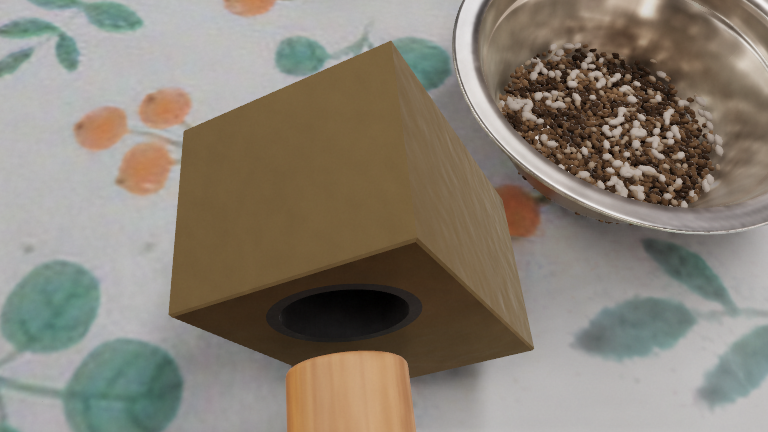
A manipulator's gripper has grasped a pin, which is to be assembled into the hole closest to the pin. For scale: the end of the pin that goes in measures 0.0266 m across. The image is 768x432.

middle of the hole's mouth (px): (345, 315)
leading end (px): (346, 367)
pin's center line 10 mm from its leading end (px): (350, 414)
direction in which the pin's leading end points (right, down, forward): [-0.11, -0.88, 0.46]
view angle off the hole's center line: 69 degrees
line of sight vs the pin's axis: 75 degrees
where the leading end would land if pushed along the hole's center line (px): (343, 316)
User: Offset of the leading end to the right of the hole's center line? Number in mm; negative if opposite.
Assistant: -0.3
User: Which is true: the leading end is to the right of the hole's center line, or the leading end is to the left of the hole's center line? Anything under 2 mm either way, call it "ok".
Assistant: ok
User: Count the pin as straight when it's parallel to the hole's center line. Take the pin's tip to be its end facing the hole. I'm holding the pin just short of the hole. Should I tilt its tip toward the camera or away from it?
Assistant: Away from the camera.
